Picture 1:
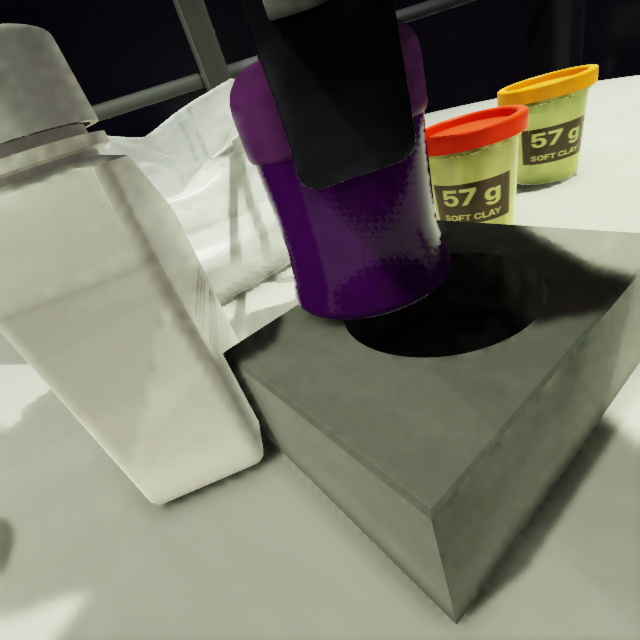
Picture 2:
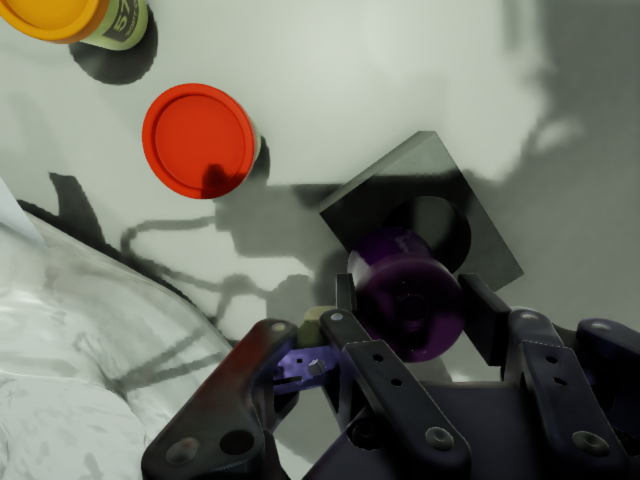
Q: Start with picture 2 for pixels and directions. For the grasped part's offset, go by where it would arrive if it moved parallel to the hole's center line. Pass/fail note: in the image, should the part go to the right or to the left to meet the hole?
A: To the right
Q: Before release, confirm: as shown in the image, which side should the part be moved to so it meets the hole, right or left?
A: Right
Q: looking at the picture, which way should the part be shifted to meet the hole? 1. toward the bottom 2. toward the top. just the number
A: 2
